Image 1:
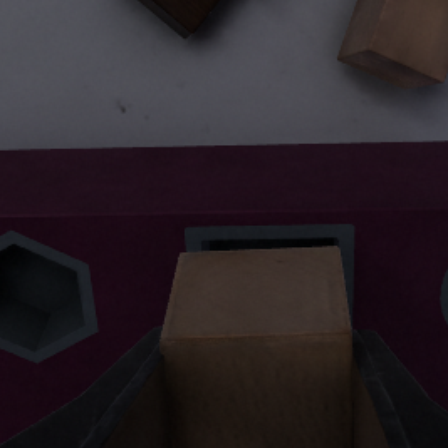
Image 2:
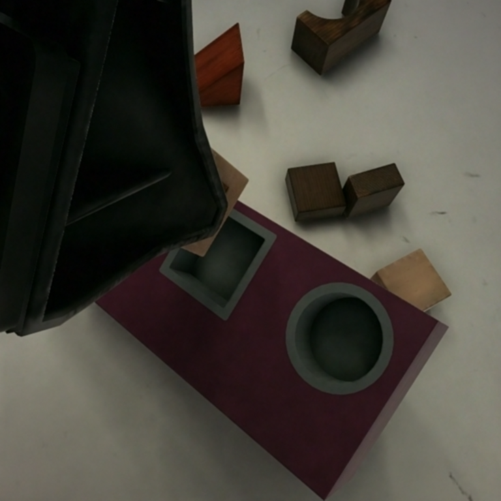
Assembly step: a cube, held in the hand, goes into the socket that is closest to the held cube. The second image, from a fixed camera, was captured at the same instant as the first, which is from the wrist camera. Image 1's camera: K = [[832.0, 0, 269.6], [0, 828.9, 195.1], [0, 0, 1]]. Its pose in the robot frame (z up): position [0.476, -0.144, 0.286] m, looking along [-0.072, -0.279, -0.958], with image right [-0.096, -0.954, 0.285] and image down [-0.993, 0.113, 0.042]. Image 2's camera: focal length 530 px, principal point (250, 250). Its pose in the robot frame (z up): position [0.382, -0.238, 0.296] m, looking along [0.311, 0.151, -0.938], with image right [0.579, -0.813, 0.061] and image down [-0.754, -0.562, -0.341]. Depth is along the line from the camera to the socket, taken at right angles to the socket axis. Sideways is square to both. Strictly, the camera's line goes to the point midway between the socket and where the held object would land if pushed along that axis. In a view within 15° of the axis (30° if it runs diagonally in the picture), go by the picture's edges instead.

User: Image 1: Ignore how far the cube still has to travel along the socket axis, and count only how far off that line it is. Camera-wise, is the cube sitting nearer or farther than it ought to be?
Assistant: nearer
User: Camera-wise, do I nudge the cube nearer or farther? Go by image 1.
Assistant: farther
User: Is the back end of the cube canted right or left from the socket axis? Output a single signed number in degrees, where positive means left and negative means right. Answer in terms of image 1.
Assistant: 0
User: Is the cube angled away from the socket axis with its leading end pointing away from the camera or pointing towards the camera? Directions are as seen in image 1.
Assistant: away
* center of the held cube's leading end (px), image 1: (263, 315)
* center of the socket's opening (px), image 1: (271, 295)
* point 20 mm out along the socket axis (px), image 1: (270, 348)
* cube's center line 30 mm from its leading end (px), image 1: (260, 415)
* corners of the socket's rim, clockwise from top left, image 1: (200, 240), (338, 237), (337, 347), (209, 349)
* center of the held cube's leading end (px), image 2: (194, 199)
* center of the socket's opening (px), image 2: (215, 254)
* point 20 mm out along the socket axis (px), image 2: (188, 244)
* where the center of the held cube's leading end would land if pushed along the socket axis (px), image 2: (233, 219)
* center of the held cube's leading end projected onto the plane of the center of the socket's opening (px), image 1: (266, 239)
